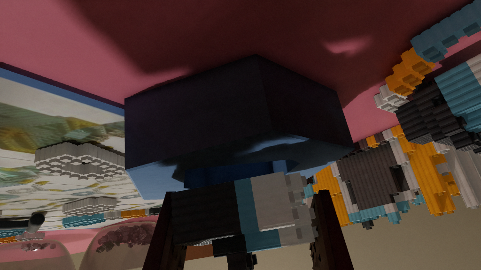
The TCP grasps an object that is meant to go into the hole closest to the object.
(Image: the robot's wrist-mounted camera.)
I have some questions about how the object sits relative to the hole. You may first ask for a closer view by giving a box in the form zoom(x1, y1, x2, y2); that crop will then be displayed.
zoom(100, 20, 350, 270)
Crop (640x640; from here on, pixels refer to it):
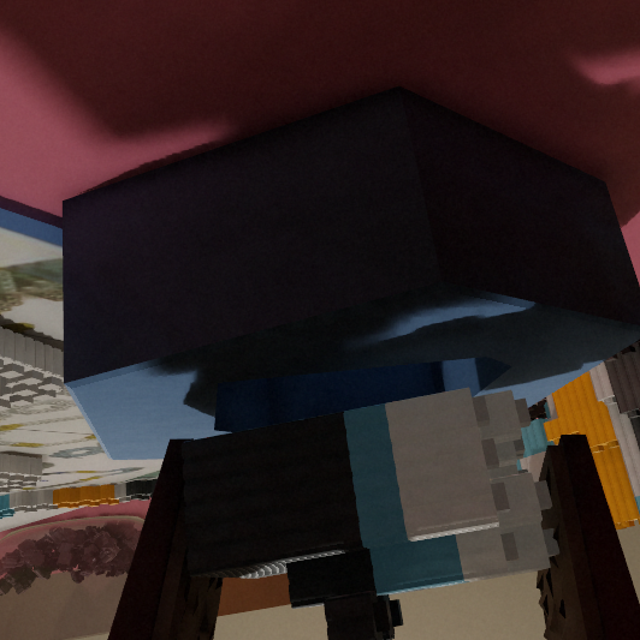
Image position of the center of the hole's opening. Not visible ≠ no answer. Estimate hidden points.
(355, 402)
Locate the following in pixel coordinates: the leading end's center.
(372, 436)
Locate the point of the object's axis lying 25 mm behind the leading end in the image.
(399, 606)
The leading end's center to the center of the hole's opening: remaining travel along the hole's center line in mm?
7.8 mm
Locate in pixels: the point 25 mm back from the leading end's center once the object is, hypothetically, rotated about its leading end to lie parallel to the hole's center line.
(400, 606)
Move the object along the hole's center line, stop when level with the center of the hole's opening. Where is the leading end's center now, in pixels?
(364, 388)
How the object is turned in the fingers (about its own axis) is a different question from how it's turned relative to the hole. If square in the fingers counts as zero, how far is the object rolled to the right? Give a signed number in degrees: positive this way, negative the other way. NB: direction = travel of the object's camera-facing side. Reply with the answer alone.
-7.3
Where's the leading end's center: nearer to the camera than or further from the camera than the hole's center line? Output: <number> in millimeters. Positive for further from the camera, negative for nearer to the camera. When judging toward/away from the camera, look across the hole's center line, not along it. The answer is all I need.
-9.0
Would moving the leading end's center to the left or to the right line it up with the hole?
Left
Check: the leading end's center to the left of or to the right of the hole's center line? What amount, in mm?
Right, 1.8 mm
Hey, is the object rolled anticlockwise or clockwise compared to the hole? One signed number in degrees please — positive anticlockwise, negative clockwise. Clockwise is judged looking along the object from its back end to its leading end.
+21.4
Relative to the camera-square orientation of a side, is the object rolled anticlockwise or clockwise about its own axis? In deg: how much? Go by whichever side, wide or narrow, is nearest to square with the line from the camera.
Anticlockwise, 7.2 degrees
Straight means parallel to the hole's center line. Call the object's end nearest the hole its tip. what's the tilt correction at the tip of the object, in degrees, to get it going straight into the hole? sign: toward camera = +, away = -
+1.7°
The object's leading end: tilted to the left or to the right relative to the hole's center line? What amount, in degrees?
Right, 0.5 degrees
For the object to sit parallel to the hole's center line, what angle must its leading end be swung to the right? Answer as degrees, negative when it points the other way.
-0.5
